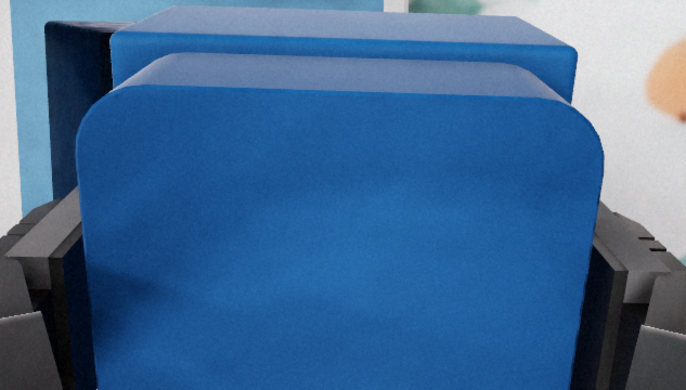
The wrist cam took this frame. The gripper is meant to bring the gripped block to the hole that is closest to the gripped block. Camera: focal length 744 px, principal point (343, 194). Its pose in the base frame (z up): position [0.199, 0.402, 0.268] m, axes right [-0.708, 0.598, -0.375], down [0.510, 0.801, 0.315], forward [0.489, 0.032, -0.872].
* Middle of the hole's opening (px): (200, 174)
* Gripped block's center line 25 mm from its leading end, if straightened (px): (339, 195)

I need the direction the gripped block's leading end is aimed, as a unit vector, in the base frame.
[0.28, -0.24, -0.93]

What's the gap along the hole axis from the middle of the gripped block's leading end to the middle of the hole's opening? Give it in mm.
Can't tell exactly when looking along the axis: probably 10 to 28 mm. A side view would settle it.
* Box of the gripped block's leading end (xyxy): [170, 3, 521, 324]

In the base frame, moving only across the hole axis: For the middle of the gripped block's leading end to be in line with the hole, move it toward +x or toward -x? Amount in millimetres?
+x, 22 mm
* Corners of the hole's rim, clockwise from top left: (43, 20), (350, 23), (347, 318), (59, 316)

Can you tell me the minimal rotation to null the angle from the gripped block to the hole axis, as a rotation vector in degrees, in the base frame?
[8, -7, 4]

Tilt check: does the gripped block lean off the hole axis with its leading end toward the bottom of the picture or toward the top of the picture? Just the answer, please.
Up

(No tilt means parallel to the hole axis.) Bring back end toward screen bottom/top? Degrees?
Toward screen top, 11.3°

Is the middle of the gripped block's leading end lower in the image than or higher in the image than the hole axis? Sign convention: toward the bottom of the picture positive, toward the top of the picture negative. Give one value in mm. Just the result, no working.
-2

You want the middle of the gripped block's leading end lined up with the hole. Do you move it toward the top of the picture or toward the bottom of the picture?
Down
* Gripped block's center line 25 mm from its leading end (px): (338, 225)
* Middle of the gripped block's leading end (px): (340, 176)
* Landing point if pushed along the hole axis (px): (341, 167)

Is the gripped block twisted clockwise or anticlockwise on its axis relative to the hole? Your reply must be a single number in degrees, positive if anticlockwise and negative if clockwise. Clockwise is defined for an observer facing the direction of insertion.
-1.4
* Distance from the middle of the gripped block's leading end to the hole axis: 30 mm
